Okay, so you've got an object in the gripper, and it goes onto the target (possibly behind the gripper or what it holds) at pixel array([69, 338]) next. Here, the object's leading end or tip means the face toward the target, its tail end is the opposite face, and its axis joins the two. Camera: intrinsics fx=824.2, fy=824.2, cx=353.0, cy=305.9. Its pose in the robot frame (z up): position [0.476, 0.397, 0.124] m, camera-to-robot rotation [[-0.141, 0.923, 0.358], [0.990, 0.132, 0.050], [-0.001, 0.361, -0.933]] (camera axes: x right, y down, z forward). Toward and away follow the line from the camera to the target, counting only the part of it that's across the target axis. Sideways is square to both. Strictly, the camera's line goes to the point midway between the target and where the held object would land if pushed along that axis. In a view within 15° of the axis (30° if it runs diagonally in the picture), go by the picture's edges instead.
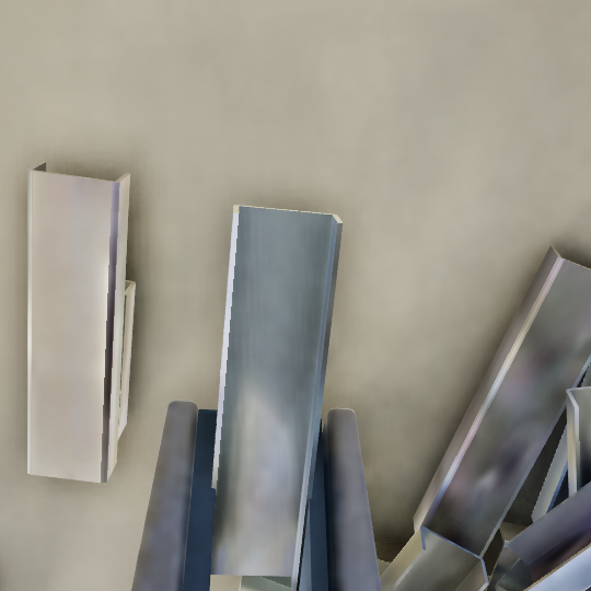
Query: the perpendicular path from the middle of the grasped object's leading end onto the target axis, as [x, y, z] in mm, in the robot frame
[2.3, -30.6, 0.0]
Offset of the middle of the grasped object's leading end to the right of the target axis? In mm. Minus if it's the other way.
28
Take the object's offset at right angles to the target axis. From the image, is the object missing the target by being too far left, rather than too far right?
No
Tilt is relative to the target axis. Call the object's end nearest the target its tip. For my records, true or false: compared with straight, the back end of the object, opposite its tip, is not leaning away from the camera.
True
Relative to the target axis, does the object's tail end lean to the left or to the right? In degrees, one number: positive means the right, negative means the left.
4.5
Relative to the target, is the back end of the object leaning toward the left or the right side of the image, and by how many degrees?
Toward the right side, 4.5 degrees
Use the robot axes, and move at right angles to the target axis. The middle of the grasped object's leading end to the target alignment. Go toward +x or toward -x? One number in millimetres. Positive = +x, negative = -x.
2
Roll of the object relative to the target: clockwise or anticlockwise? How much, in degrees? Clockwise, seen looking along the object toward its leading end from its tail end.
1.0° anticlockwise
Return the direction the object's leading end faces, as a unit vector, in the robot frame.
[0.11, -0.12, -0.99]
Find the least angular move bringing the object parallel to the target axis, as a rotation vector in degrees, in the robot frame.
[7, 6, 0]
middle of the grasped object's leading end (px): (267, 402)
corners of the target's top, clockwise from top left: (23, 168), (120, 181), (107, 484), (24, 474)
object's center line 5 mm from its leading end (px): (268, 417)
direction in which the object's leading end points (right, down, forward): [-0.14, -0.27, 0.95]
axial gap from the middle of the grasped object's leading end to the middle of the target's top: 16 mm
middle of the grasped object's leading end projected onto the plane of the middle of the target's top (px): (277, 350)
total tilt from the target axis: 9.5°
